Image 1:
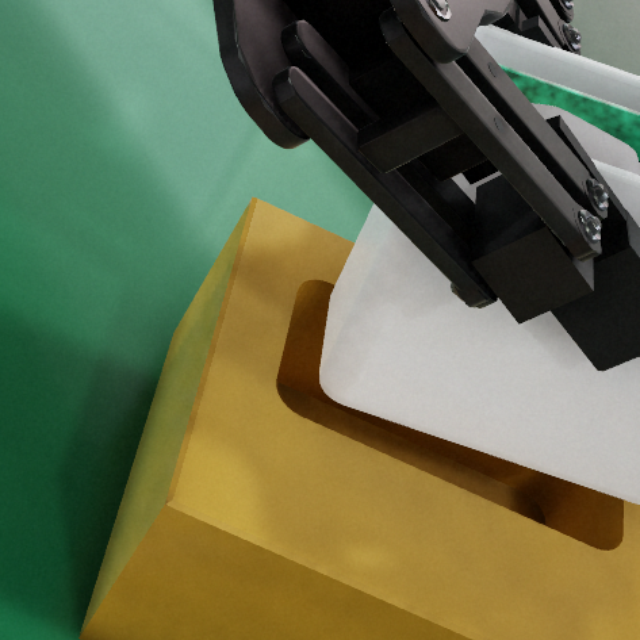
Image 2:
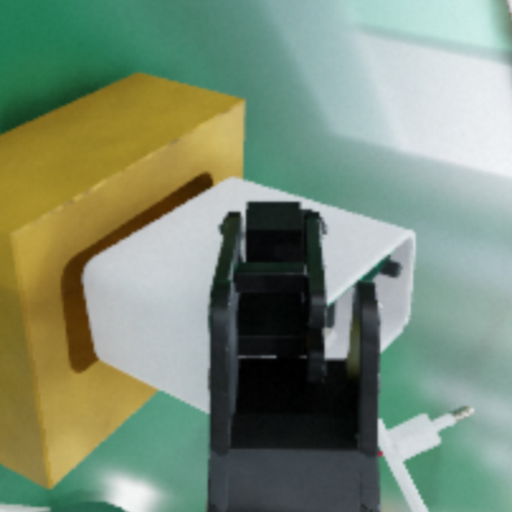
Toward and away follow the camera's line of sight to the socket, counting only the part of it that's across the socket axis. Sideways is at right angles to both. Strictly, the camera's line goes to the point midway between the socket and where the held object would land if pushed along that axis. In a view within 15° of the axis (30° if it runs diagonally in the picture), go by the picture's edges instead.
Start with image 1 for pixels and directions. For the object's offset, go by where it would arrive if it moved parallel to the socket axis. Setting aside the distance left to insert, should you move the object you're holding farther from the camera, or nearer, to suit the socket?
Nearer

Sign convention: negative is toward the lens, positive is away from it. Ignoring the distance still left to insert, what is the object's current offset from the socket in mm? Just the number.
2.2

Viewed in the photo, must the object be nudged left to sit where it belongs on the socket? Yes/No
Yes

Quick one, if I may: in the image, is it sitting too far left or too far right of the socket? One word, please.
right

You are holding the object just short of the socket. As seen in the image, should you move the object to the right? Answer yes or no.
No

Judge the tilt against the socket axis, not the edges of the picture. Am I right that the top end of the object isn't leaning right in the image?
Yes

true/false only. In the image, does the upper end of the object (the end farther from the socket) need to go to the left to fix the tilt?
false
